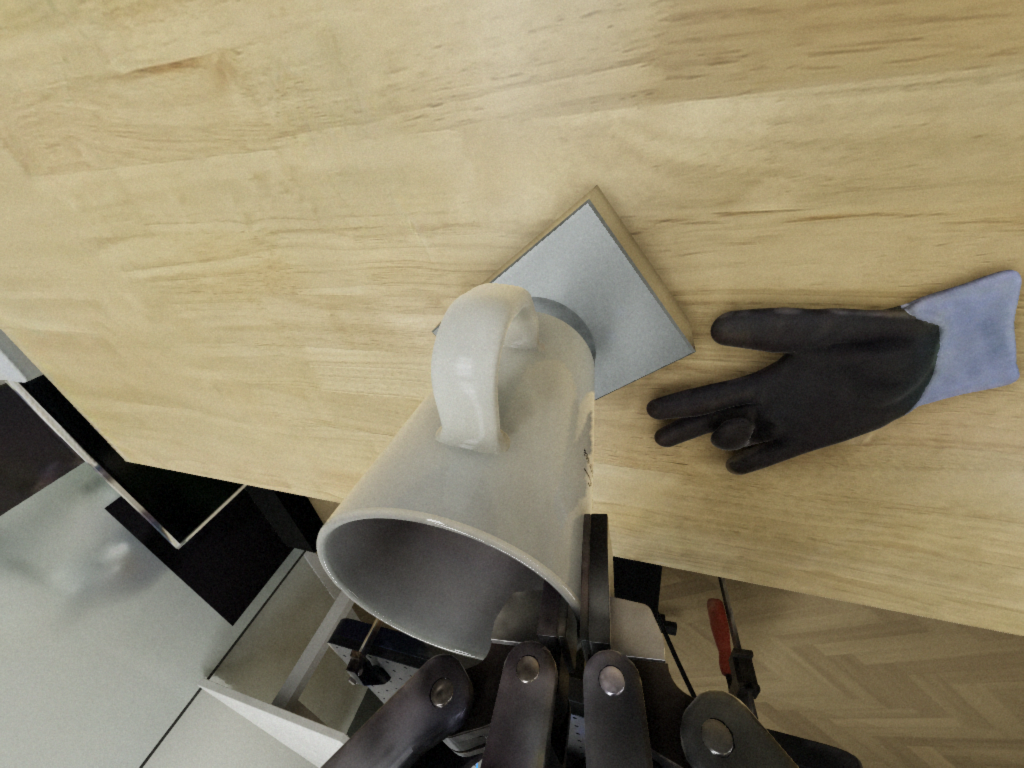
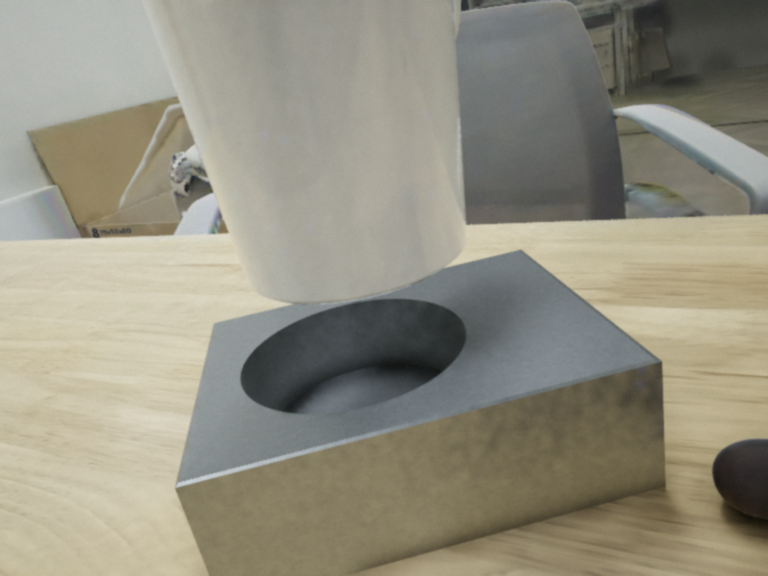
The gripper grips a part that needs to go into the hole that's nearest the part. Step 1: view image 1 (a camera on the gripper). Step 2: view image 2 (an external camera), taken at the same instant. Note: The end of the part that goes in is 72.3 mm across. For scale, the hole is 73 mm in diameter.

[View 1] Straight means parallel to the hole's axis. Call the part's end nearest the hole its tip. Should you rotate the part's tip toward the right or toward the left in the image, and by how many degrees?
Toward the right, 2°

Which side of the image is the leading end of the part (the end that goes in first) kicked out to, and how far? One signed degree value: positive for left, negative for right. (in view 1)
2°

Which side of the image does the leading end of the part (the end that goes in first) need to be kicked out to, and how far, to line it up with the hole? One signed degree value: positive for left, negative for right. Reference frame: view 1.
-2°

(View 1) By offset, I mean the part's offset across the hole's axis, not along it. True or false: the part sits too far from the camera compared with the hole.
False

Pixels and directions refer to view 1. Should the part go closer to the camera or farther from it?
Farther

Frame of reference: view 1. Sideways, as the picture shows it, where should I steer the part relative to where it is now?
Further left

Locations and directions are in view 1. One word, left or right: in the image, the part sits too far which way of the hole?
right

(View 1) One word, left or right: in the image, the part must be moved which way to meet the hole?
left
